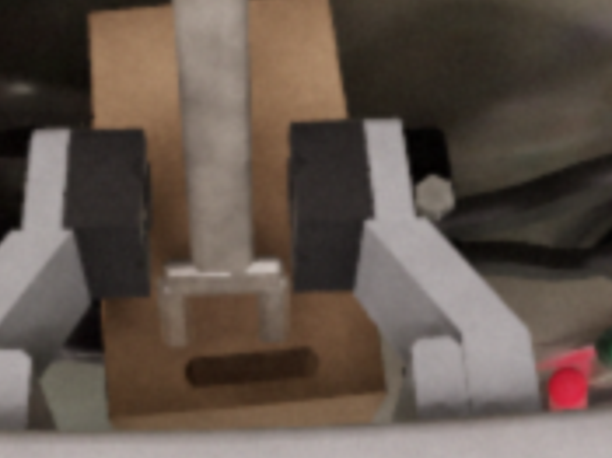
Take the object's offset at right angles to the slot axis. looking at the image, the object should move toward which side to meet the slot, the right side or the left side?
the right side

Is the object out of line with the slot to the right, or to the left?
left

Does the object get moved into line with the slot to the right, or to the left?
right

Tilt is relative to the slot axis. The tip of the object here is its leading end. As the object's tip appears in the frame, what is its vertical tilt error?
Tip tilted down

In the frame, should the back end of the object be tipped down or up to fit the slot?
down

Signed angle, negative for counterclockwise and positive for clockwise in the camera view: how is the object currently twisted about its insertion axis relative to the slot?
3°

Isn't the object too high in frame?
Yes

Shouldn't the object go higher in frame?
No
